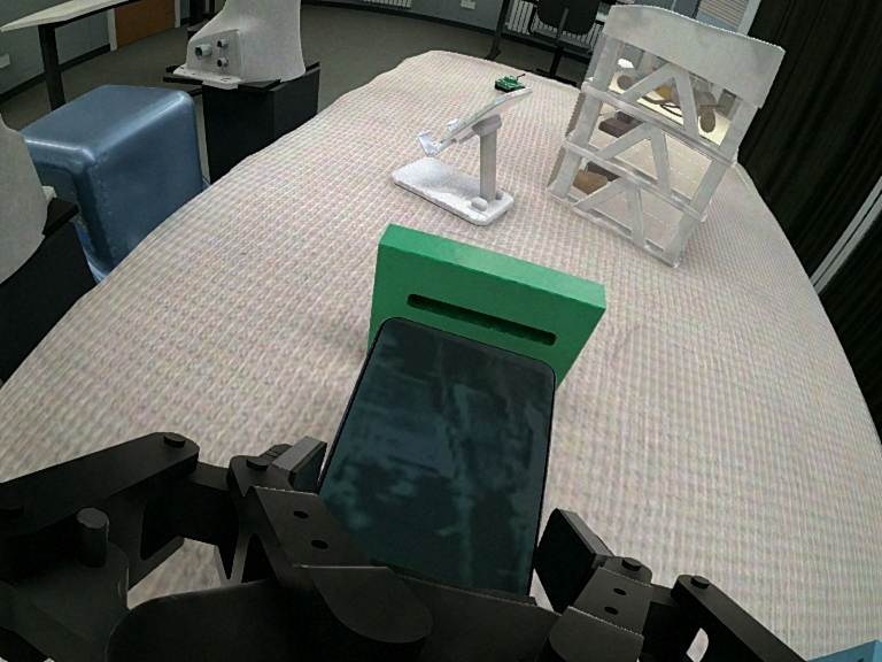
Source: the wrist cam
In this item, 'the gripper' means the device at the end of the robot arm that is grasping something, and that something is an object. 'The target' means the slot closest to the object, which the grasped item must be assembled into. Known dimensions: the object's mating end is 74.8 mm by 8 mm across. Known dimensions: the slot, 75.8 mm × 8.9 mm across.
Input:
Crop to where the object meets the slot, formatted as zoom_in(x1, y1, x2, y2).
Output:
zoom_in(260, 80, 740, 560)
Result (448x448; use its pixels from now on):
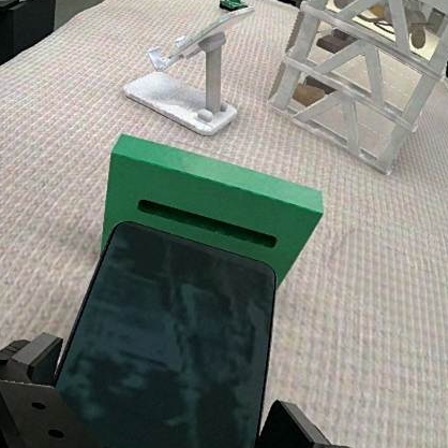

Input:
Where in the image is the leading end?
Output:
[198, 244]

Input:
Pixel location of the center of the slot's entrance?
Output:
[207, 223]

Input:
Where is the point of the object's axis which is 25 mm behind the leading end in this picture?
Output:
[186, 292]

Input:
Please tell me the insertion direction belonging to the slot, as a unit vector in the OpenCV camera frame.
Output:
[0.20, -0.69, 0.69]

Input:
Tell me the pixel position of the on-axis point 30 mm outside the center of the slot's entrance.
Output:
[199, 267]

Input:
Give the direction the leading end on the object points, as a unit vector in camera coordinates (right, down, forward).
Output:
[0.22, -0.75, 0.63]

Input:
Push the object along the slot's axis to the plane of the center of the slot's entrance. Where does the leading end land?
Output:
[208, 196]

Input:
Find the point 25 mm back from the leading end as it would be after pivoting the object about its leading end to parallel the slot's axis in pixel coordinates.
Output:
[188, 289]

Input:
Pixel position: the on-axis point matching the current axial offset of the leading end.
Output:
[198, 271]

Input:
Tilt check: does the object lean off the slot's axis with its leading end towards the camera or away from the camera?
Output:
Towards

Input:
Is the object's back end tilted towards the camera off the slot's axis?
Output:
No

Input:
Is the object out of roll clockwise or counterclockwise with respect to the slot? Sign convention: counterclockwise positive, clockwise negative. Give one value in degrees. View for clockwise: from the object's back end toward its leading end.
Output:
-2

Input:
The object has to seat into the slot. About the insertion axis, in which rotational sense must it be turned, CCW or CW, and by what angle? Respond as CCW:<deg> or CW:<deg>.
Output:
CCW:2

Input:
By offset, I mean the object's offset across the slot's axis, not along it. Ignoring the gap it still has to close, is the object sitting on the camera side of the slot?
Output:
Yes

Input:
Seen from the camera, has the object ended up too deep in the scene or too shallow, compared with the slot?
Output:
Too shallow
